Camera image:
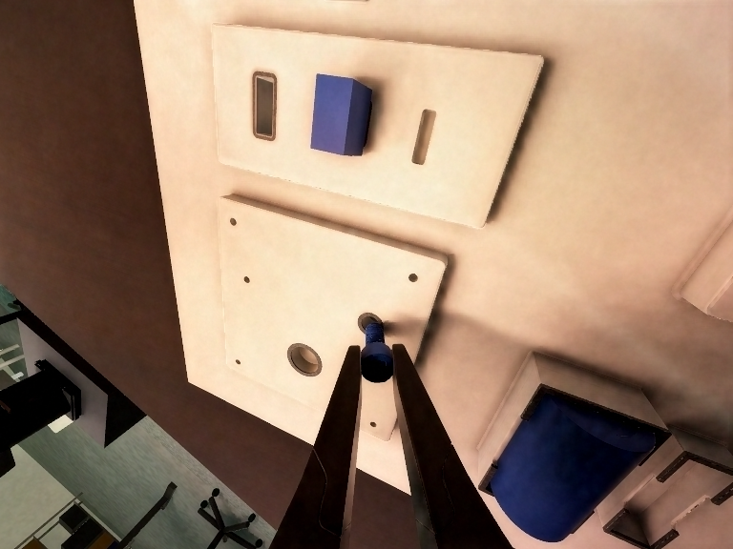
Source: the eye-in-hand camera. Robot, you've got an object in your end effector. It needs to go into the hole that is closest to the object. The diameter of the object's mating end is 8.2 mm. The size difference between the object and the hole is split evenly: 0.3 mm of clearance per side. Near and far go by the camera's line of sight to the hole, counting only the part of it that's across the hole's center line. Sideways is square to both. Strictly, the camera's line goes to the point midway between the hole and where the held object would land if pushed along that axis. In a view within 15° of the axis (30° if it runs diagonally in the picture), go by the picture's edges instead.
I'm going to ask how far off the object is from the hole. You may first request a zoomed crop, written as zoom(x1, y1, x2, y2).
zoom(310, 290, 410, 390)
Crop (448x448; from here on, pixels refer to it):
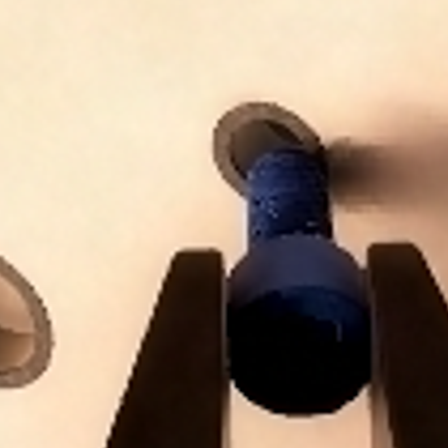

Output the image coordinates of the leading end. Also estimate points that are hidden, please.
x=286, y=183

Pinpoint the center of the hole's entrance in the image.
x=268, y=156

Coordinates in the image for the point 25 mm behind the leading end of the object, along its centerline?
x=300, y=334

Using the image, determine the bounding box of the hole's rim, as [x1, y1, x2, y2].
[228, 118, 309, 194]

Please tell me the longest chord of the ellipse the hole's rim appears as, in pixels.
86 px

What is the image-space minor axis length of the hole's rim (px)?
69 px

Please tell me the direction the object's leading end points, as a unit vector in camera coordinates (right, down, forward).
[-0.02, -0.31, 0.95]

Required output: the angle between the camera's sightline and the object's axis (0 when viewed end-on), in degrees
29°

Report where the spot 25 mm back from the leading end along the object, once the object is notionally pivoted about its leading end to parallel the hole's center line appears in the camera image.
x=189, y=340

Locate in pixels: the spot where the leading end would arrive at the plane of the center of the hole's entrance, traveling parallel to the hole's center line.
x=293, y=172

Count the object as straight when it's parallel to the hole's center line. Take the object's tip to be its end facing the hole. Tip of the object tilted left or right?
Left

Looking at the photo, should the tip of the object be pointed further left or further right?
It should be pointed further right.

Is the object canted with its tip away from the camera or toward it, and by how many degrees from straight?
Tip away from the camera, 14°
